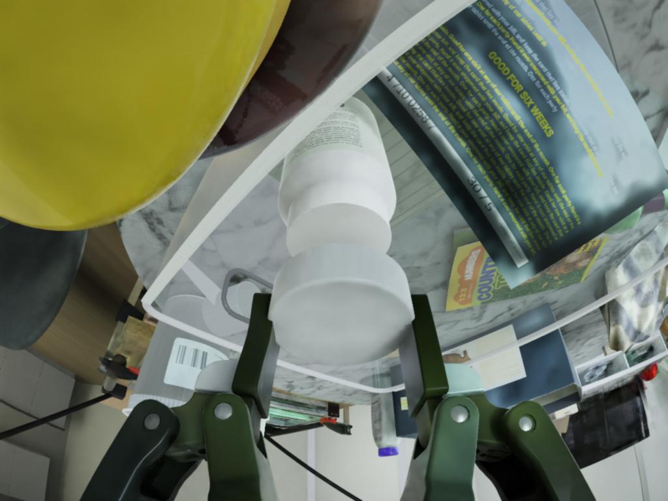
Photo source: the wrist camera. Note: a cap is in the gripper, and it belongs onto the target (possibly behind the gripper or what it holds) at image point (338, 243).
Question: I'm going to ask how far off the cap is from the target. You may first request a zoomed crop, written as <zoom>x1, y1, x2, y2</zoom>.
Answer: <zoom>210, 160, 420, 370</zoom>
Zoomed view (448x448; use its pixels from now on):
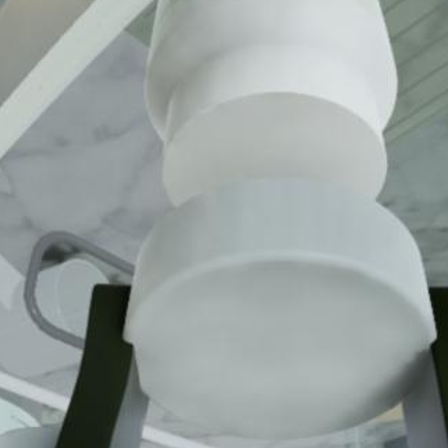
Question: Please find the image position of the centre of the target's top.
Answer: (274, 178)
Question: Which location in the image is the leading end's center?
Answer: (278, 288)
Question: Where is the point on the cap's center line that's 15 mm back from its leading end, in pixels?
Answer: (279, 363)
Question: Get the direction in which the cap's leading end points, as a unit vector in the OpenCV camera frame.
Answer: [0.01, -0.64, 0.77]
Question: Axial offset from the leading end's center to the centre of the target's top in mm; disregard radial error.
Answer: 22.2 mm
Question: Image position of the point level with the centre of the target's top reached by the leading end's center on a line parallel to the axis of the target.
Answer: (274, 186)
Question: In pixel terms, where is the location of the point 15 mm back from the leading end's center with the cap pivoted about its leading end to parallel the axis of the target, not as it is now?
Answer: (281, 370)
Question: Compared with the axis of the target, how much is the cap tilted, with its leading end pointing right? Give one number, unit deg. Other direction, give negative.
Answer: +1.0
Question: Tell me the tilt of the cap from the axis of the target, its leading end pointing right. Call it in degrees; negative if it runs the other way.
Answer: +1.0
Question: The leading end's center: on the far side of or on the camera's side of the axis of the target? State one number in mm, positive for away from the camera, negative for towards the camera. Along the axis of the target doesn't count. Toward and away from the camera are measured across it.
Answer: +2.3
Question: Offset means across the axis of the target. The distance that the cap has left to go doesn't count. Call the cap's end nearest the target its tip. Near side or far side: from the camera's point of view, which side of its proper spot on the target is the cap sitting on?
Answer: Far side
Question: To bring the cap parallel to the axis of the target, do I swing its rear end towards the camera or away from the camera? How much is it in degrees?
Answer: Away, 9.1 deg
